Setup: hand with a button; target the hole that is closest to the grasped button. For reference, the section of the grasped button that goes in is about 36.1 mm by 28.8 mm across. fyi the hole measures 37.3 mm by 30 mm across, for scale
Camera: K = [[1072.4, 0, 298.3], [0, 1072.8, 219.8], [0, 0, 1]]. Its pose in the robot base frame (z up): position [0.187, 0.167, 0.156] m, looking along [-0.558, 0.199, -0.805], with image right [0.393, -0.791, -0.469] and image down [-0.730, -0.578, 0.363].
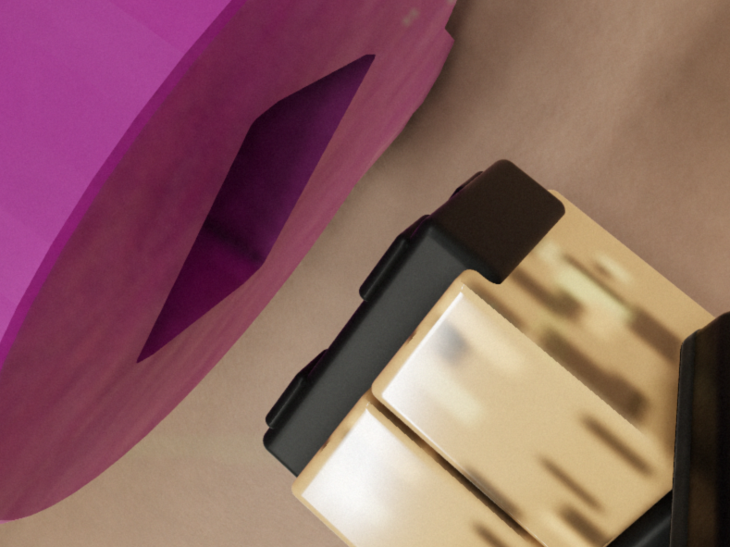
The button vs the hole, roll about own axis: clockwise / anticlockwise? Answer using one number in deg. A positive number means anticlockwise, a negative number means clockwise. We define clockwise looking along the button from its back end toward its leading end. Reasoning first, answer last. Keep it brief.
Across its leading end, its midline runs from [299, 391] to [457, 177]
Matched to the hole, that would run from [299, 391] to [457, 177]
So it's rolled about 0°
So: 0
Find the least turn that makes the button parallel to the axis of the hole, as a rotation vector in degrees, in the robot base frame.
[2, 0, 4]
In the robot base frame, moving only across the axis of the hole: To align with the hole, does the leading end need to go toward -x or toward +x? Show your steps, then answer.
Move toward the bottom of the picture ≈ -0.3 mm, along [-0.81, 0.00, 0.58]
Move away from the viewer ≈ 3.0 mm, along [-0.58, 0.00, -0.81]
x: -0.3 × -0.81 + 3.0 × -0.58 = -1.5 mm
So: -x
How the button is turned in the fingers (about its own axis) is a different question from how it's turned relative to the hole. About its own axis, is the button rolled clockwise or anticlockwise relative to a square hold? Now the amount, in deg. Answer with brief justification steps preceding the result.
Across its leading end, its midline runs from [299, 391] to [457, 177]
Square in the fingers, that would run from [300, 390] to [457, 178]
So it's rolled about 1° clockwise
So: clockwise, 1°
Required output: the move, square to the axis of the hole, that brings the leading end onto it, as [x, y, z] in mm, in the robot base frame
[-1.5, 0.0, -2.6]
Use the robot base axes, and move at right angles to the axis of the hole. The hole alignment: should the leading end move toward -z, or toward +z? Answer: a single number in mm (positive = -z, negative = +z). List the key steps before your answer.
Move toward the bottom of the picture ≈ -0.3 mm, along [-0.81, 0.00, 0.58]
Move away from the viewer ≈ 3.0 mm, along [-0.58, 0.00, -0.81]
z: -0.3 × 0.58 + 3.0 × -0.81 = -2.6 mm
So: +2.6
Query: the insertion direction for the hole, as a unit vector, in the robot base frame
[0.00, 1.00, 0.00]
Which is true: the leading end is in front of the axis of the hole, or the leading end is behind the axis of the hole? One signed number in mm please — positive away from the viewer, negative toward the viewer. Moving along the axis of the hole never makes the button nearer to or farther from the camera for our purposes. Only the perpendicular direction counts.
-3.0
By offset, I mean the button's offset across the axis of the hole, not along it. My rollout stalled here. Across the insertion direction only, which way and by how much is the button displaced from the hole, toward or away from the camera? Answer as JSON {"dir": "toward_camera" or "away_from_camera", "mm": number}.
{"dir": "toward_camera", "mm": 3.0}
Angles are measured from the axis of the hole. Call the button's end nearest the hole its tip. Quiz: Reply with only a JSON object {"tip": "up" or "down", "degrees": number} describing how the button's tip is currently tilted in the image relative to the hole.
{"tip": "up", "degrees": 4}
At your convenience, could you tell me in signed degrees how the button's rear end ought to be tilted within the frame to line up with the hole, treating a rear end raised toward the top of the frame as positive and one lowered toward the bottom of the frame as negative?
+4°
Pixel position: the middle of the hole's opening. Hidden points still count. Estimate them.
[258, 205]
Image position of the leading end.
[372, 293]
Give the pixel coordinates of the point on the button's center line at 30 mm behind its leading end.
[588, 478]
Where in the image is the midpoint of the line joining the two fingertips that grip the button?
[631, 480]
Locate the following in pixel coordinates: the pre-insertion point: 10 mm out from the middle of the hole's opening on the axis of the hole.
[326, 256]
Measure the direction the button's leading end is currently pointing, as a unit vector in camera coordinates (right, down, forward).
[-0.74, -0.64, 0.20]
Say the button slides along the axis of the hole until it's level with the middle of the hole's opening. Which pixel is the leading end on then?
[251, 204]
